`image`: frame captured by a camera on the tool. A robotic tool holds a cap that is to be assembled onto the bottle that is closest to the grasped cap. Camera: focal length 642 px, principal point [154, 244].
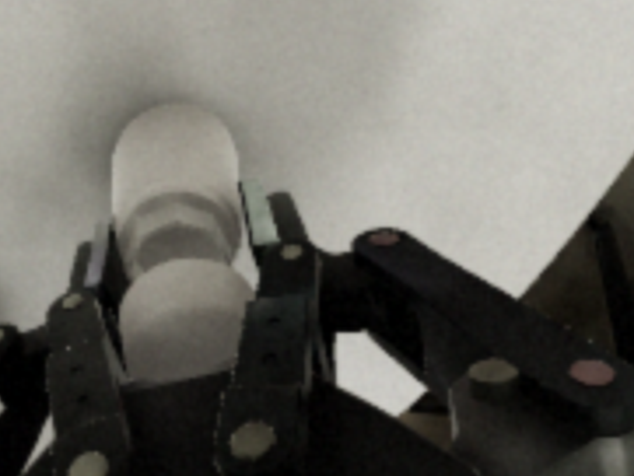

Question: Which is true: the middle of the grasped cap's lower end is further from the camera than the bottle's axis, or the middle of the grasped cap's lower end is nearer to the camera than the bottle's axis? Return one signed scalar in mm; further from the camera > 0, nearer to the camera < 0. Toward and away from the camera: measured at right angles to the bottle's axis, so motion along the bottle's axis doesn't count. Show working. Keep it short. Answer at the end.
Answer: Leading end at [189, 318], bottle at [178, 268]
Gap along the axis ≈ 21.4 mm
Pushed straight on, it lands at [185, 269]
Its miss has a component of 1.4 px further from the camera
Scale that way ≈ 3.26 px/mm
Offset = 1.4 / 3.26 = 0.4 mm
Final answer: 0.4

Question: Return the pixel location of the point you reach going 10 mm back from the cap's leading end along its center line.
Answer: [191, 348]

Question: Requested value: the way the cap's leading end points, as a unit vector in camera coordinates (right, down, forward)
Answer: [0.00, -0.55, 0.83]

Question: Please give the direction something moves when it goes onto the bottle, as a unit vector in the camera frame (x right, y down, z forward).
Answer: [0.00, -0.50, 0.87]

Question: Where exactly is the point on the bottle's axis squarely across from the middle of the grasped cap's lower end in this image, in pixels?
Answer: [181, 317]

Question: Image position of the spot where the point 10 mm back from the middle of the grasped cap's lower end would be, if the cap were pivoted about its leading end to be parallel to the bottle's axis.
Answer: [191, 346]
